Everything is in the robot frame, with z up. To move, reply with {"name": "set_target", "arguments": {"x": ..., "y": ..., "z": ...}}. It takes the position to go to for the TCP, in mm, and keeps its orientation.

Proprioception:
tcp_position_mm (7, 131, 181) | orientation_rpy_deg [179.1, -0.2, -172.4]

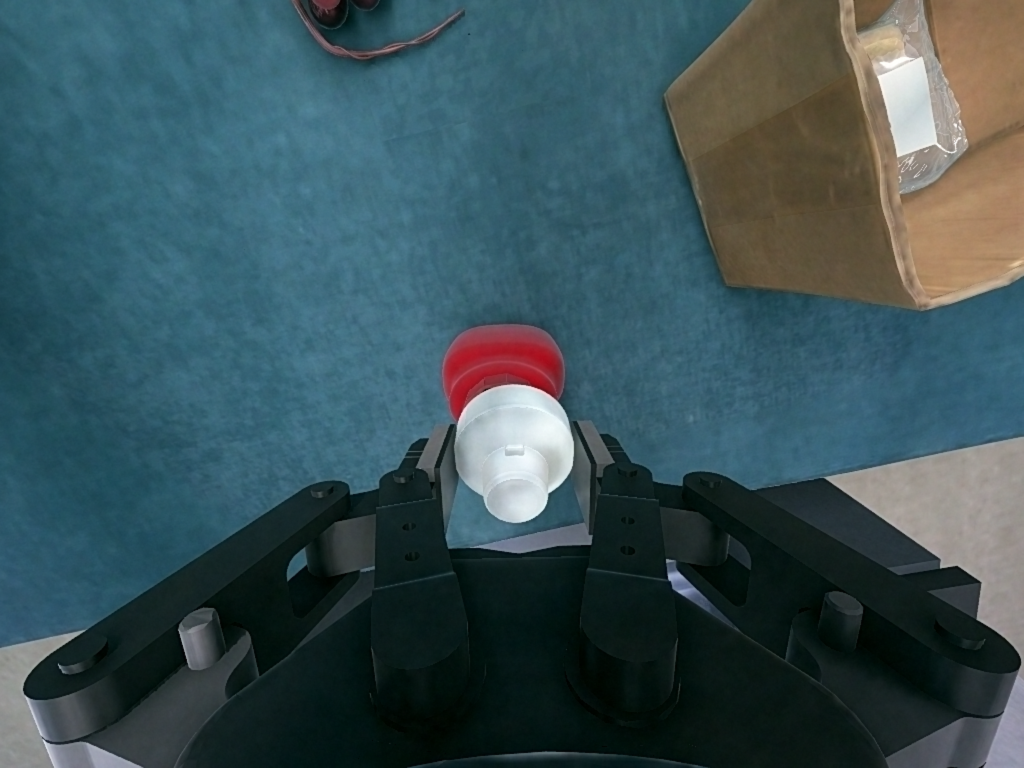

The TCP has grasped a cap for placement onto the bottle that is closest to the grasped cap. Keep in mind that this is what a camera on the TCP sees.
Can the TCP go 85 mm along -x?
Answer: {"name": "set_target", "arguments": {"x": -78, "y": 131, "z": 181}}
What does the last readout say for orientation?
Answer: [179.1, -0.2, -172.4]
